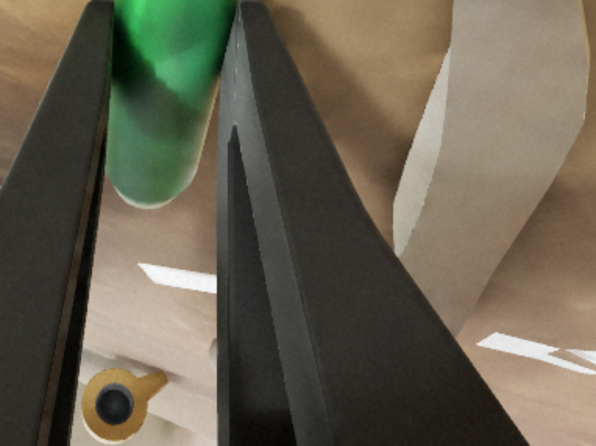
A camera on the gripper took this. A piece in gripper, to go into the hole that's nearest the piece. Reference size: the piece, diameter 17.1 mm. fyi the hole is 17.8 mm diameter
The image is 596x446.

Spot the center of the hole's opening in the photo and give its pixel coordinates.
(114, 403)

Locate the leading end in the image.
(146, 181)

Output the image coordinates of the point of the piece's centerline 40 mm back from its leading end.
(167, 49)

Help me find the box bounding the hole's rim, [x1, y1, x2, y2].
[96, 384, 132, 423]

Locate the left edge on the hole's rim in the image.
(96, 403)

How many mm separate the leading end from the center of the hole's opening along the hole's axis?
Can't tell exactly from nearly end-on: probably 235 to 274 mm. A look from the side would settle it.

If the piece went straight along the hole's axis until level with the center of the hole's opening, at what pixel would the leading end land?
(109, 388)

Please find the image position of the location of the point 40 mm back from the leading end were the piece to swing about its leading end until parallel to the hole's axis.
(167, 64)

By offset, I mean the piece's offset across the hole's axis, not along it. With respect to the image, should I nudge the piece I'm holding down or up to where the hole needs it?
down

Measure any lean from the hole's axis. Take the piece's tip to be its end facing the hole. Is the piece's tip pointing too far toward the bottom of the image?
Yes

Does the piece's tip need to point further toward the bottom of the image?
No
